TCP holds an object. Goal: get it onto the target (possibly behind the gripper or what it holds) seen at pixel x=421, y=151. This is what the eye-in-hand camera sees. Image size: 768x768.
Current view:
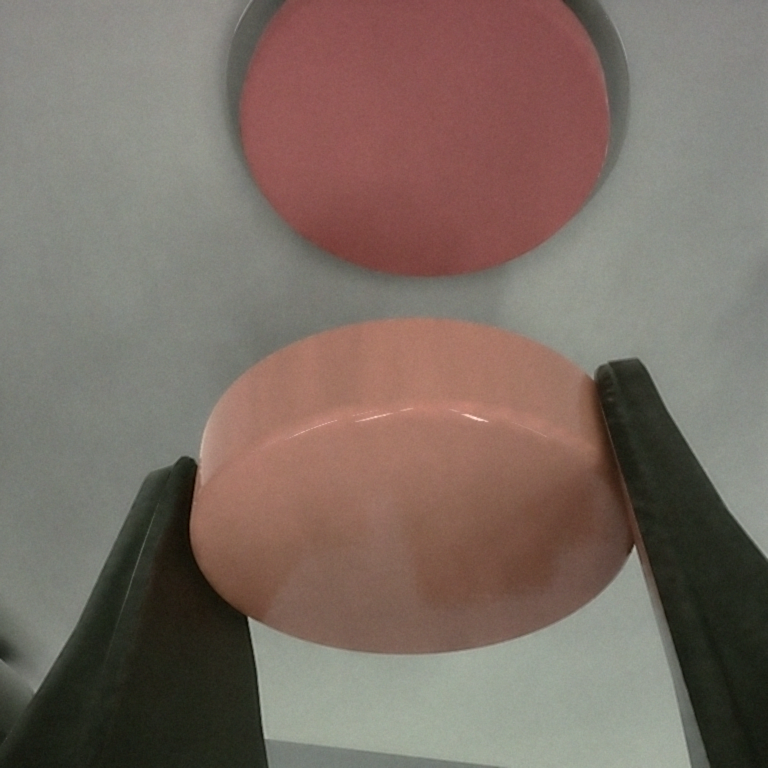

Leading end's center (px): (410, 470)
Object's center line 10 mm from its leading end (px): (412, 532)
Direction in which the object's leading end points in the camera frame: [-0.01, -0.73, 0.69]
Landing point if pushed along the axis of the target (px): (423, 294)
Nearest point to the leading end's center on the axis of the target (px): (405, 339)
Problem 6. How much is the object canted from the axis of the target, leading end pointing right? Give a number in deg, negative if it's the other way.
-5
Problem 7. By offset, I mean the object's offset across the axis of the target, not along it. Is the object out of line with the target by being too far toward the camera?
No
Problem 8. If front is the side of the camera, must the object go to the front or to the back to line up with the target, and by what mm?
To the front, 27.4 mm.
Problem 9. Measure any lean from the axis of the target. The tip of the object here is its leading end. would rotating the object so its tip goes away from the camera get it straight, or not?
no
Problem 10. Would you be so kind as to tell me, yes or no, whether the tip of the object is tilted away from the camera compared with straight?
Yes
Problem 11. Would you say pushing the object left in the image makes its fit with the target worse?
No
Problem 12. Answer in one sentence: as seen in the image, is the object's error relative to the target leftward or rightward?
Its error is rightward.
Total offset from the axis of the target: 27.4 mm
